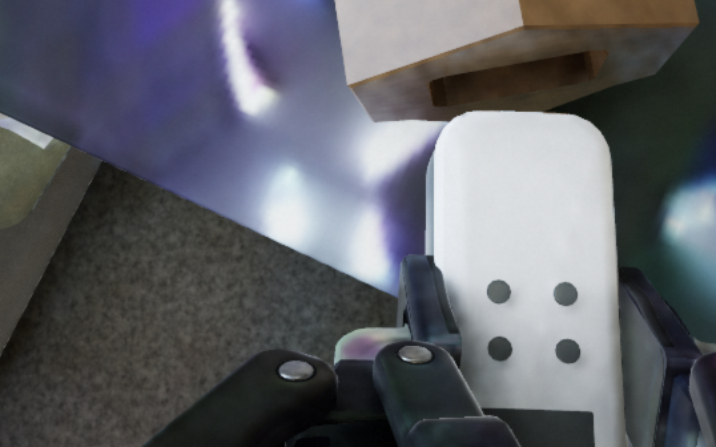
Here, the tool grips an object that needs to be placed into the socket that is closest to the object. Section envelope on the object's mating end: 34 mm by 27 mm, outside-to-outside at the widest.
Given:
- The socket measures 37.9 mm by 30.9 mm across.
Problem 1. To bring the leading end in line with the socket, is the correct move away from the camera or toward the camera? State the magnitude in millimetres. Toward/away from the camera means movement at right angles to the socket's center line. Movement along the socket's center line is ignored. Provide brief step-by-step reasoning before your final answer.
Leading end at [512, 126], socket at [514, 80]
Gap along the axis ≈ 11.8 mm
Pushed straight in, it lands at [502, 72]
Its miss has a component of 10.6 px toward the camera
Scale that way ≈ 1.03 px/mm
Offset = 10.6 / 1.03 = 10.3 mm
Final answer: away, 10.3 mm

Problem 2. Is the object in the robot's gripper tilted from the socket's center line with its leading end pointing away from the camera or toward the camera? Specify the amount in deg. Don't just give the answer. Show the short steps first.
If it were straight, the object would be seen about 80° from end-on
It's seen about 73° from end-on
Its tail end leans 80 - 73 = 7° toward the camera, so its leading end points away from the camera
Final answer: away, 7°

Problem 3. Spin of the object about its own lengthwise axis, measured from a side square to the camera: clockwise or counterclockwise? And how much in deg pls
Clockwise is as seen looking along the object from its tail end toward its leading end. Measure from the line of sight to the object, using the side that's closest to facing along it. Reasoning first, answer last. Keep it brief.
Across its leading end, its midline runs from [450, 124] to [574, 128]
Square to the camera, that would run from [450, 128] to [576, 124]
So it's rolled about 11° clockwise
Final answer: clockwise, 11°

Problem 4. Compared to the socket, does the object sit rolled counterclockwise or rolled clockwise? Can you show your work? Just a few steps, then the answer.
Across its leading end, its midline runs from [450, 124] to [574, 128]
Matched to the socket, that would run from [450, 127] to [576, 125]
So it's rolled about 9° clockwise
Final answer: clockwise

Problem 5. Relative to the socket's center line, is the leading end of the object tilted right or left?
right
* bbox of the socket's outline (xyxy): [426, 46, 612, 108]
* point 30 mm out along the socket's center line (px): [539, 214]
